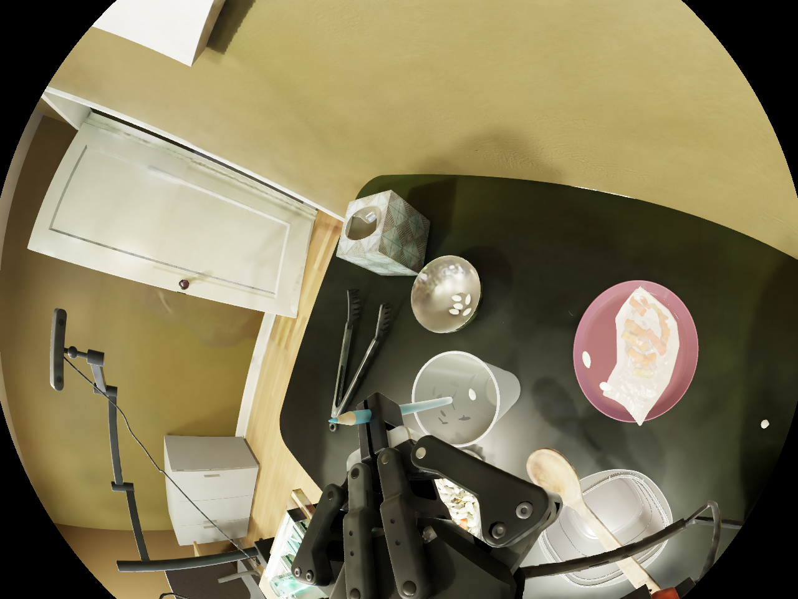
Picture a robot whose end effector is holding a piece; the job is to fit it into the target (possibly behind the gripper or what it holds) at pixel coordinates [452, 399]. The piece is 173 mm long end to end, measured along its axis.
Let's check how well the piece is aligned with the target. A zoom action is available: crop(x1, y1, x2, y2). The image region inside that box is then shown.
crop(360, 320, 520, 480)
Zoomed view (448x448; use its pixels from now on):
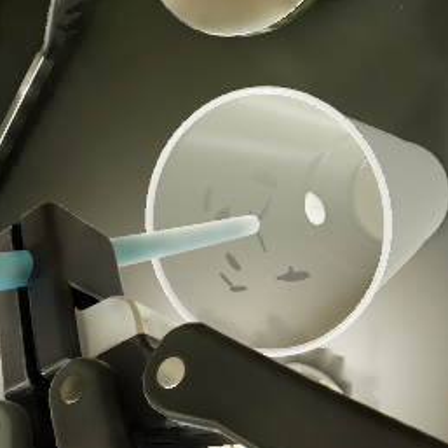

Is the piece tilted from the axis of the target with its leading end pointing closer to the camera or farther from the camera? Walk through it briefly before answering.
Leading end at (251, 224)
50 mm back along its center line: (200, 235)
If it were straight, that would be at (172, 237)
The difference has a component of 26.4 px closer to the camera
At about 2.9 px/mm, that's 26.4 / 2.9 = 9.1 mm
Its back end leans asin(9.1 / 50) = 10° that way, so its leading end points farther from the camera
So: Farther
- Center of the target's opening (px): (258, 223)
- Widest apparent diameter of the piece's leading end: 19 px
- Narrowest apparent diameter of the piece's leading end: 19 px
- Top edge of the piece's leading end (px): (249, 214)
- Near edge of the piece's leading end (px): (260, 222)
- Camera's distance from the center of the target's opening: 28.6 cm
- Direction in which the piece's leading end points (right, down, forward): [0.46, 0.26, 0.85]
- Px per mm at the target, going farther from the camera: 2.5
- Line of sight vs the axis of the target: 27°
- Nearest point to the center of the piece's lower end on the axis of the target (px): (251, 224)
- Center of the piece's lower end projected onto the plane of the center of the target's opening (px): (258, 223)
